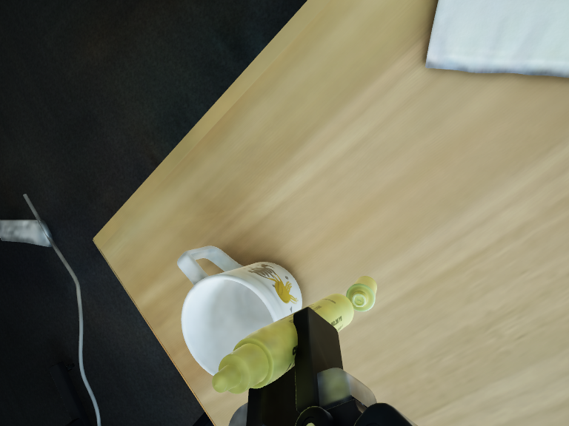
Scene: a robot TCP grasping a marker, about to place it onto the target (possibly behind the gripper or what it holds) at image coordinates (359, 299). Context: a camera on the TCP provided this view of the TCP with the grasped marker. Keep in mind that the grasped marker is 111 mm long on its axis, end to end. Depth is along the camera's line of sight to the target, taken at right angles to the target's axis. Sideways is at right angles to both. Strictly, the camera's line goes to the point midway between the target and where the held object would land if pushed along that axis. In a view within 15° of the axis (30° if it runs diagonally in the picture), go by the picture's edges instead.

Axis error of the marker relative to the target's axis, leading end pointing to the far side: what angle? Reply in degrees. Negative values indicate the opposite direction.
6
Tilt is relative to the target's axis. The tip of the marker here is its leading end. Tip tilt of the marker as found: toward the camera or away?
As found, the tip is tilted 6° away from the camera.
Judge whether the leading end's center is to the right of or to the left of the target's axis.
Left
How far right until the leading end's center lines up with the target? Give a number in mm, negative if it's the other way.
8
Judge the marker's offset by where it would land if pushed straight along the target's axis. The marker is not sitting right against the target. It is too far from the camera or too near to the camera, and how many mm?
Too near to the camera, by 2 mm.
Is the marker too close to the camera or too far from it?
Too close
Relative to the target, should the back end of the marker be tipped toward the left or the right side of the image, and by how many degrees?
Toward the right side, 9 degrees
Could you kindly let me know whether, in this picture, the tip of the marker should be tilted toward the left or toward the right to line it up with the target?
The tip should be tilted toward the left.
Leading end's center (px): [338, 309]
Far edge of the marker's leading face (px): [330, 323]
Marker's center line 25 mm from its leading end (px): [322, 319]
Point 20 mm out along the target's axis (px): [353, 311]
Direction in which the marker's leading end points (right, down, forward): [0.44, 0.06, 0.90]
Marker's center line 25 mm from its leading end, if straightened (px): [326, 328]
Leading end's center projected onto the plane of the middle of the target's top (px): [350, 290]
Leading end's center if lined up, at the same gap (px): [348, 320]
